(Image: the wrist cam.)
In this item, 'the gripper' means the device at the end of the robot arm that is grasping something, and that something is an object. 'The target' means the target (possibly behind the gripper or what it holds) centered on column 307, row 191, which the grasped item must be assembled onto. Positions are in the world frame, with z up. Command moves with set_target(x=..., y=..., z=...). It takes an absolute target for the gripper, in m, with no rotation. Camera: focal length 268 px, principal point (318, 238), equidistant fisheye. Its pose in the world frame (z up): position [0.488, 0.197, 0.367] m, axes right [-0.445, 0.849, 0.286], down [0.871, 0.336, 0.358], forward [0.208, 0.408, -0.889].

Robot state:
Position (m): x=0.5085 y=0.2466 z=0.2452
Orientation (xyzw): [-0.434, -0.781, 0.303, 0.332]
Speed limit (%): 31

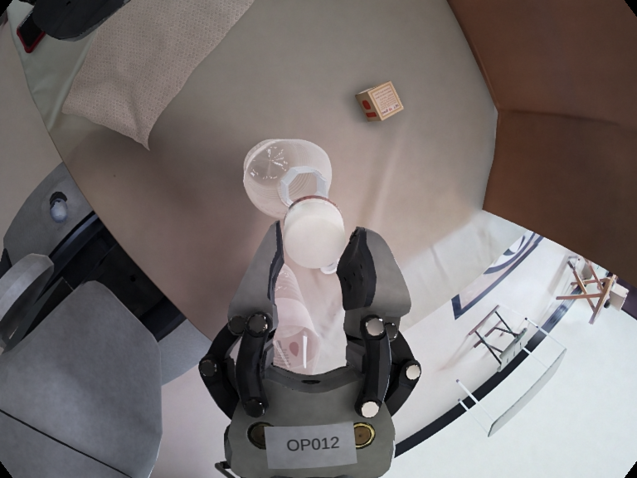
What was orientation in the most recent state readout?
[-0.434, -0.781, 0.303, 0.332]
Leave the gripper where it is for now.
set_target(x=0.5085, y=0.2466, z=0.2452)
